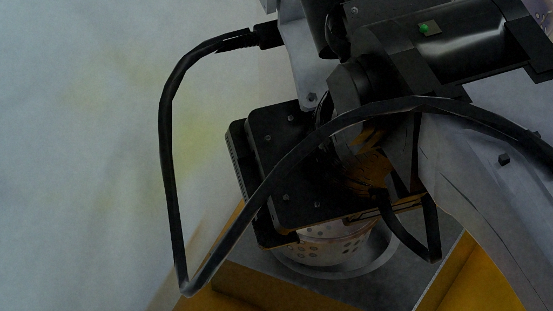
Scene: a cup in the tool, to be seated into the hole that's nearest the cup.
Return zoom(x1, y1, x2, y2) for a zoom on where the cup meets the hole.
zoom(160, 41, 430, 311)
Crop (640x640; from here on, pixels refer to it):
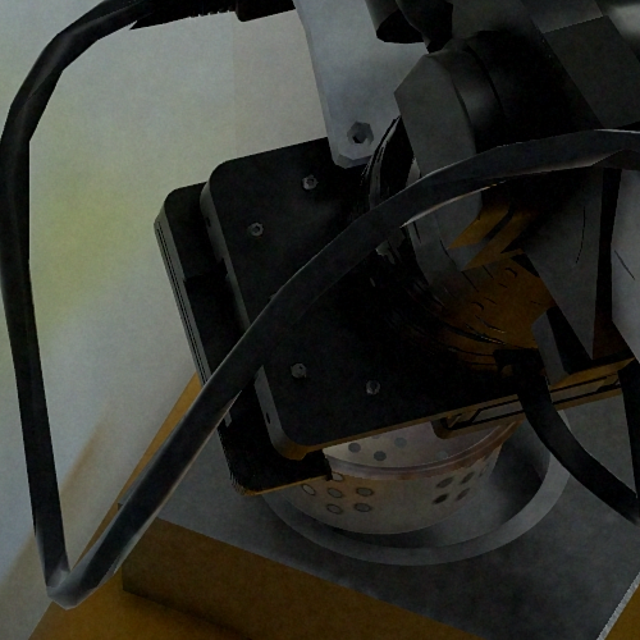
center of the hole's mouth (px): (410, 446)
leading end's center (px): (375, 435)
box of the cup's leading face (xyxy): [252, 335, 497, 537]
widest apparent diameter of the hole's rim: 280 px
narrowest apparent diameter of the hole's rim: 198 px
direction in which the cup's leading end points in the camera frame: [-0.05, 0.60, 0.80]
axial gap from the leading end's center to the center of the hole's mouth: 5.2 mm
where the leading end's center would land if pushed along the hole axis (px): (375, 450)
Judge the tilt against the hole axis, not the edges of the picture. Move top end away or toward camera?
away
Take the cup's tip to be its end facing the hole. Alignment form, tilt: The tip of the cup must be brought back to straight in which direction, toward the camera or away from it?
The tip must be brought back 9.5° toward the camera.
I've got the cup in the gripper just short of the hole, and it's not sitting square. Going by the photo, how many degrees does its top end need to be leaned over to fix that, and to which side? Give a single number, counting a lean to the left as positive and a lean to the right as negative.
4.1°
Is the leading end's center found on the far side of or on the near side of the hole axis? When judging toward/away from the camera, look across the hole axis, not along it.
near side
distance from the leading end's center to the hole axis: 8.7 mm
